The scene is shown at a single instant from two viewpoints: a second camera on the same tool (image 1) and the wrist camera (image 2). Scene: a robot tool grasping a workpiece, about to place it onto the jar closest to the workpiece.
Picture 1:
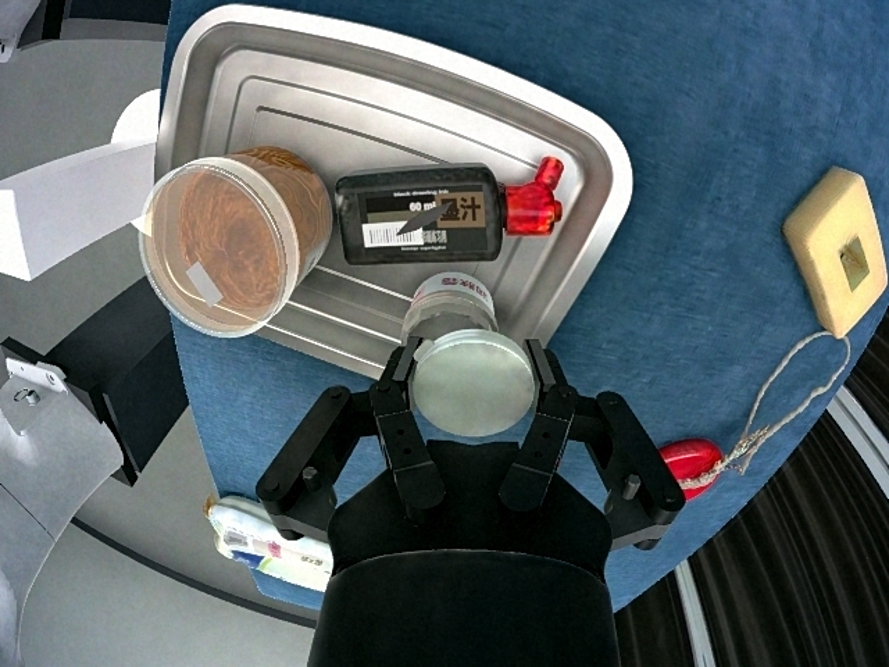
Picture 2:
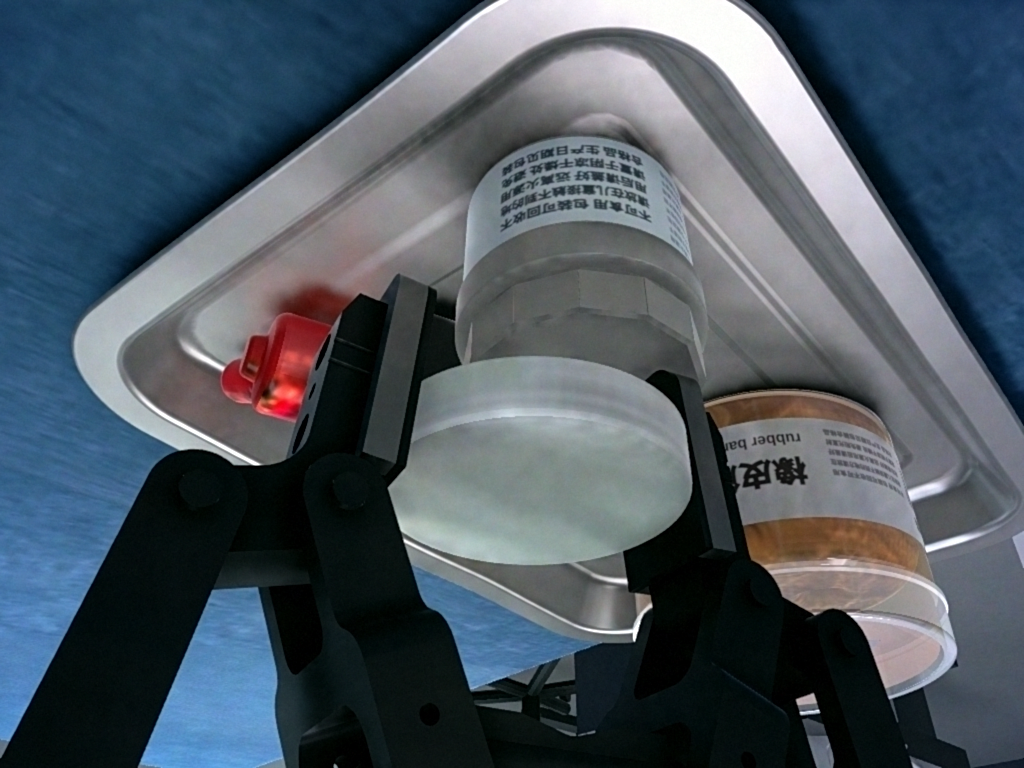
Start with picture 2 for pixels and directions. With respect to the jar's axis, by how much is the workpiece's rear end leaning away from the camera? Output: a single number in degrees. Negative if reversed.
1
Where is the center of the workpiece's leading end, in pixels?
[531, 446]
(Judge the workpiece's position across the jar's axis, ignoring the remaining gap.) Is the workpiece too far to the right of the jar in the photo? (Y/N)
N
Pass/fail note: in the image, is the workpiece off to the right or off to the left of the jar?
Off to the left
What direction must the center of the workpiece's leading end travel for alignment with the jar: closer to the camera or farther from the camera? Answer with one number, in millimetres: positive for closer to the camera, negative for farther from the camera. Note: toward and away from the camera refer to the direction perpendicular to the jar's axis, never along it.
-8
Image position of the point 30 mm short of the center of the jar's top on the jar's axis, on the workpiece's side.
[591, 529]
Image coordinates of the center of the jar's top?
[583, 387]
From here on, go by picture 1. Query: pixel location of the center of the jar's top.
[448, 353]
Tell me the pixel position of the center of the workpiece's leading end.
[473, 379]
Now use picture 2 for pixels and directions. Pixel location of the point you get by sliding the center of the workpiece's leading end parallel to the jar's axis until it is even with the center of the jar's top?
[530, 363]
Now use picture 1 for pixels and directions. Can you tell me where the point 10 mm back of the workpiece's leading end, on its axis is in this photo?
[473, 393]
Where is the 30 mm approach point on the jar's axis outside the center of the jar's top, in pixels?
[444, 393]
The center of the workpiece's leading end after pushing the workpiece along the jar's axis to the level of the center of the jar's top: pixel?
[473, 356]
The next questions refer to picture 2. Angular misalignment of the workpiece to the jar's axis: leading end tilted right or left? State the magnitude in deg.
0°
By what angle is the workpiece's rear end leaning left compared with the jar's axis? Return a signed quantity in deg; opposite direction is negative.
0
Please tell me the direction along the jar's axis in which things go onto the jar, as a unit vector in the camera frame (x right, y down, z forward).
[0.00, -0.81, 0.59]
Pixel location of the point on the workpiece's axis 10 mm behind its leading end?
[532, 497]
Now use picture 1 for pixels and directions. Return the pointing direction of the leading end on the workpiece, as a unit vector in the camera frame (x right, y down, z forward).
[0.07, -0.50, 0.86]
